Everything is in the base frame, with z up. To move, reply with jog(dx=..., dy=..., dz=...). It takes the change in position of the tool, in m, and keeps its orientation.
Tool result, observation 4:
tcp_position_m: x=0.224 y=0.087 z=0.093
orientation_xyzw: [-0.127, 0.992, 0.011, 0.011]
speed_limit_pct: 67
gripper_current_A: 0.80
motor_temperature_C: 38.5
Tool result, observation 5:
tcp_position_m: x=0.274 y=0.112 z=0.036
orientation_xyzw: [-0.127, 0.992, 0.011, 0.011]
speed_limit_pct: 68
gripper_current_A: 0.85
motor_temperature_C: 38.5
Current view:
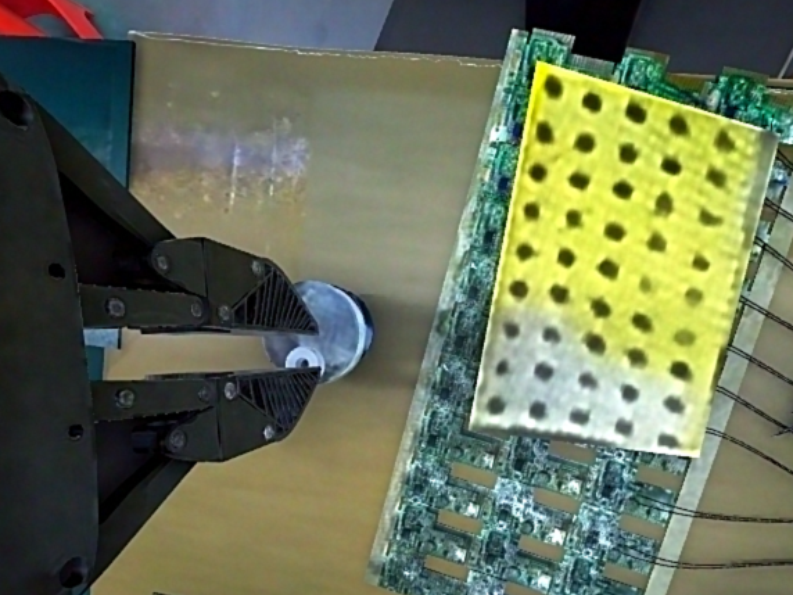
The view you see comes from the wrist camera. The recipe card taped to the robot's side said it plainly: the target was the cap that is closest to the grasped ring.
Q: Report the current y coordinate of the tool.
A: 0.112
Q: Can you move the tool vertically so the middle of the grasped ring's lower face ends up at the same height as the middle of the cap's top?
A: jog(dx=0.000, dy=0.000, dz=-0.005)
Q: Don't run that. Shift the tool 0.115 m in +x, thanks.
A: jog(dx=0.115, dy=0.000, dz=0.000)
